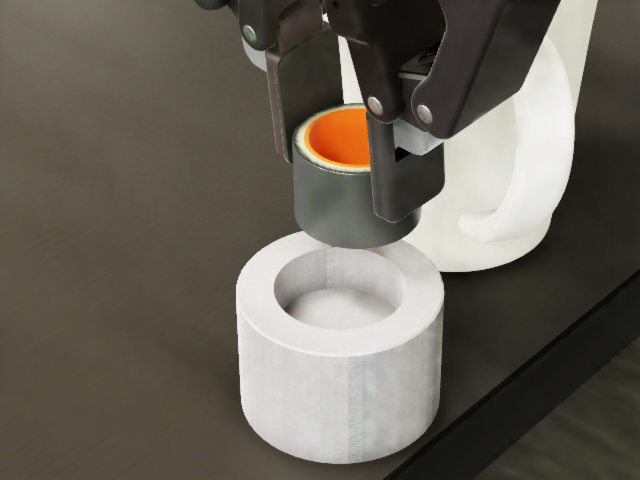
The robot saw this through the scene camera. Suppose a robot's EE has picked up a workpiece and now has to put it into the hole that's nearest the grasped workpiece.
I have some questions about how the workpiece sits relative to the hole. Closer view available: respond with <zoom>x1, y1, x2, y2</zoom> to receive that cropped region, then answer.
<zoom>230, 60, 570, 400</zoom>
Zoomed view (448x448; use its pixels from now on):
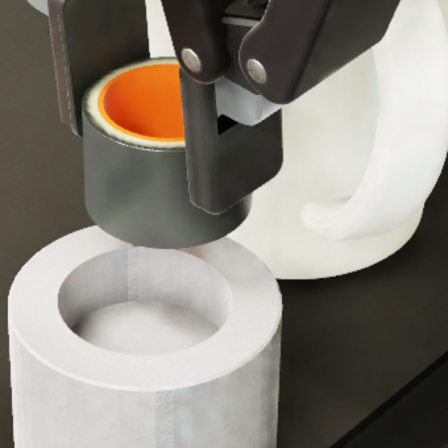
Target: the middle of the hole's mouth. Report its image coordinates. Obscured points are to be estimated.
(144,299)
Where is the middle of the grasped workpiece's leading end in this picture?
(168,199)
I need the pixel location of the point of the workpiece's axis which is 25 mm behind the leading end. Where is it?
(168,102)
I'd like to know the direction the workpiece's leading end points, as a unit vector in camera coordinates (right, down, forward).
[0.02, 0.80, 0.60]
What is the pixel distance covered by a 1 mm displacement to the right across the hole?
4.7
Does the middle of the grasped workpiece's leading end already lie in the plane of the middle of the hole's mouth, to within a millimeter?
No
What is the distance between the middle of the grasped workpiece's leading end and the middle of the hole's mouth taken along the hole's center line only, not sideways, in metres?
0.0123 m
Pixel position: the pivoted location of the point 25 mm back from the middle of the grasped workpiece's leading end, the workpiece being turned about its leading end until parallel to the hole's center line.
(169,102)
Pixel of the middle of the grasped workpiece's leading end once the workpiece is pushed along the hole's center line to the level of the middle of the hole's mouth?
(168,245)
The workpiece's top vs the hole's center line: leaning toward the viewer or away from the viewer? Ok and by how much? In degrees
0°
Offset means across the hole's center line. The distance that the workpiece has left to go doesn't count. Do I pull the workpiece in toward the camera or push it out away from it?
Pull it in toward the camera, 18.9 mm.
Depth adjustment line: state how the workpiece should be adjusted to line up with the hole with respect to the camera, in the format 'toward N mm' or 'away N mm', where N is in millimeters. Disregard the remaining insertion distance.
toward 18.9 mm
